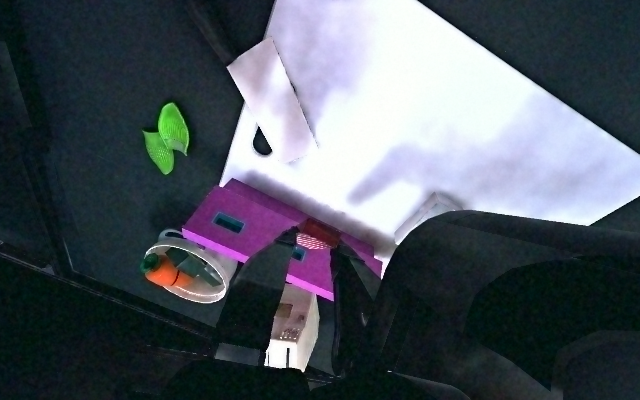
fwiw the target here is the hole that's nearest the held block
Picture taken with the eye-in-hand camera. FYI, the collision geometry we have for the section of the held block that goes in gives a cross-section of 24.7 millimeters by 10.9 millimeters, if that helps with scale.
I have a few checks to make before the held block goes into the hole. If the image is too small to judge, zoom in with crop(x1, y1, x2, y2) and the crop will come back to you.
crop(240, 170, 360, 290)
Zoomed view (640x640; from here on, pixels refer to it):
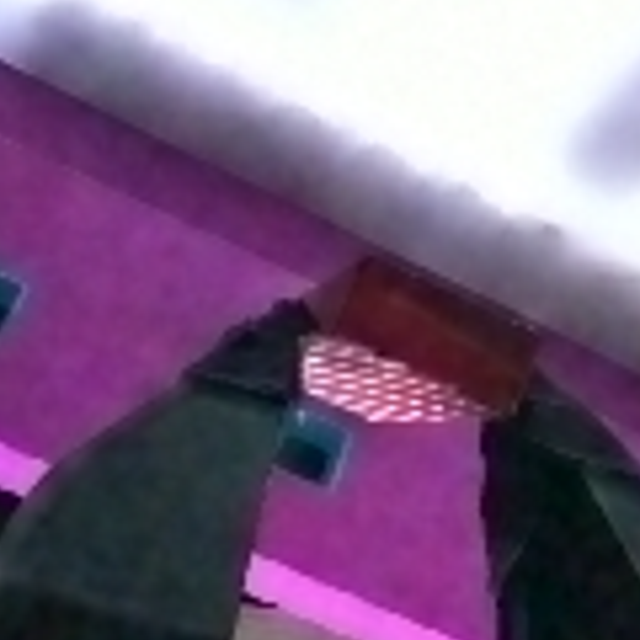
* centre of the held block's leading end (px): (326, 365)
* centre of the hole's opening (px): (274, 432)
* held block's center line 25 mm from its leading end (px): (356, 358)
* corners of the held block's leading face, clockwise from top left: (276, 308), (400, 366), (376, 423), (250, 365)
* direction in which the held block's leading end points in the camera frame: [-0.26, 0.20, 0.95]
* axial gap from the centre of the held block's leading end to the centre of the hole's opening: 17 mm
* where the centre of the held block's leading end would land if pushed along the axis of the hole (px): (300, 401)
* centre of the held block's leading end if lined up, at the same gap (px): (300, 397)
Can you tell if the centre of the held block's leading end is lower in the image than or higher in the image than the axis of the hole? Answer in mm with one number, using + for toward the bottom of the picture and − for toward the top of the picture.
-7
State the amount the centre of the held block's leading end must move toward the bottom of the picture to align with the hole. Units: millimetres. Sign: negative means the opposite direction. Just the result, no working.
7
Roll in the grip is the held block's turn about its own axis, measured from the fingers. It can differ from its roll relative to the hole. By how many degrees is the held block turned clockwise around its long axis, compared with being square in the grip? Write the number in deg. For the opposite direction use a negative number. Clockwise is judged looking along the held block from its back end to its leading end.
9
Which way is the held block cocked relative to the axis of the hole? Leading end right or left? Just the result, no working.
right
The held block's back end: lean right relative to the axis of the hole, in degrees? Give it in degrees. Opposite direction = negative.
-5
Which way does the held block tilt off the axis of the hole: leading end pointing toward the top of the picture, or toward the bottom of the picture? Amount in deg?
21° up
